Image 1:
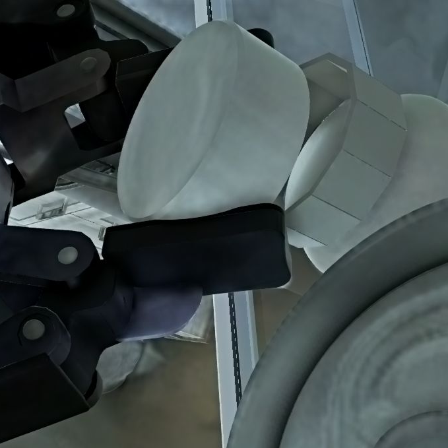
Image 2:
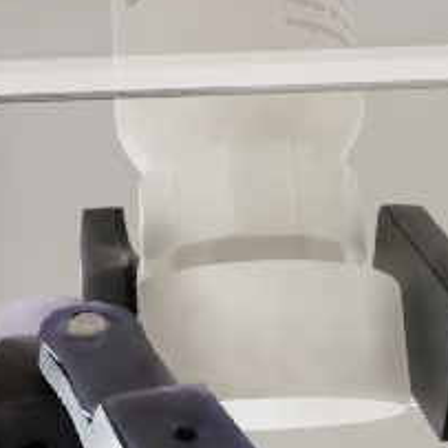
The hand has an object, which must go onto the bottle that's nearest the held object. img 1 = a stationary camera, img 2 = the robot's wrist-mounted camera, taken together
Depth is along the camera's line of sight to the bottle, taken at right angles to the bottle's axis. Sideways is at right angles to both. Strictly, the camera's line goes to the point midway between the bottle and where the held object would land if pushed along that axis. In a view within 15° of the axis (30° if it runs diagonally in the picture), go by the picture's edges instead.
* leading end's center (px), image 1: (235,159)
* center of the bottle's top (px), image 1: (287,142)
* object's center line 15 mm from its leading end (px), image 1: (183,130)
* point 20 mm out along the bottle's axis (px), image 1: (216,102)
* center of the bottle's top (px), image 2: (252,269)
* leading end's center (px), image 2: (256,295)
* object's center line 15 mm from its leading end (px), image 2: (263,392)
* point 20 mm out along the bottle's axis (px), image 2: (261,388)
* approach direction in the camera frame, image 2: [-0.03, -0.92, 0.39]
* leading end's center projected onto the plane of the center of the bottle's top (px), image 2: (253,253)
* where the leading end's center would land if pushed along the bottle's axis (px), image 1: (259,171)
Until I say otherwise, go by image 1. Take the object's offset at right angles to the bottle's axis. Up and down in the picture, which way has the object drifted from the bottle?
Down
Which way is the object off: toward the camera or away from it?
Away from the camera, 4.4 mm.
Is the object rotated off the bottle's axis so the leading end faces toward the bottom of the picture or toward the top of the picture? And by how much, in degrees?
down, 1.4°
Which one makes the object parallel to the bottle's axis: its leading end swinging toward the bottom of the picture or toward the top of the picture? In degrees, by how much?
up, 1.4°
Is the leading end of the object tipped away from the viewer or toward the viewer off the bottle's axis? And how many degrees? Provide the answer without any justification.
away, 1.4°
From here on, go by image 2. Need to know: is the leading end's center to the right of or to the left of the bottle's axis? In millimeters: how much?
right, 0.4 mm
